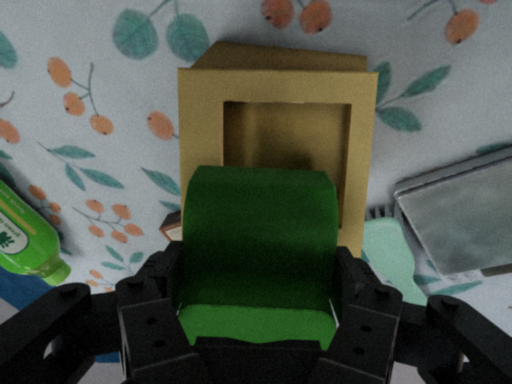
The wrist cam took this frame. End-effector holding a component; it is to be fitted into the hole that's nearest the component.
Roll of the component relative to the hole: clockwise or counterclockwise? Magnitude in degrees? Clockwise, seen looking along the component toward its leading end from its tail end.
1 deg clockwise
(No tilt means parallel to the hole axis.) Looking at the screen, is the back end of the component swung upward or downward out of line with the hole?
downward
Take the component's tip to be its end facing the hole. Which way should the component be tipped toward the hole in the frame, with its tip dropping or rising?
dropping
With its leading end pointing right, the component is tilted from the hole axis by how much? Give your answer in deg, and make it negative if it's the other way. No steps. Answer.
0
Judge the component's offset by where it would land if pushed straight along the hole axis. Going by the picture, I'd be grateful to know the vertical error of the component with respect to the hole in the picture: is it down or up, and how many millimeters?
Down, 29 mm
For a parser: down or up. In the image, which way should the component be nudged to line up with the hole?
up
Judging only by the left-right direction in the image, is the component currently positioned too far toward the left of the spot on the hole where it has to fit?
Yes
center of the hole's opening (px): (283, 167)
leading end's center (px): (259, 226)
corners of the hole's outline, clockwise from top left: (220, 100), (351, 103), (341, 229), (220, 226)
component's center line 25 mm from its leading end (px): (258, 250)
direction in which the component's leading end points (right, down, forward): [0.02, -0.34, 0.94]
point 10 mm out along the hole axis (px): (284, 170)
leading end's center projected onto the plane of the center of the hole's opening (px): (259, 220)
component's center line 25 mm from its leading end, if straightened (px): (259, 244)
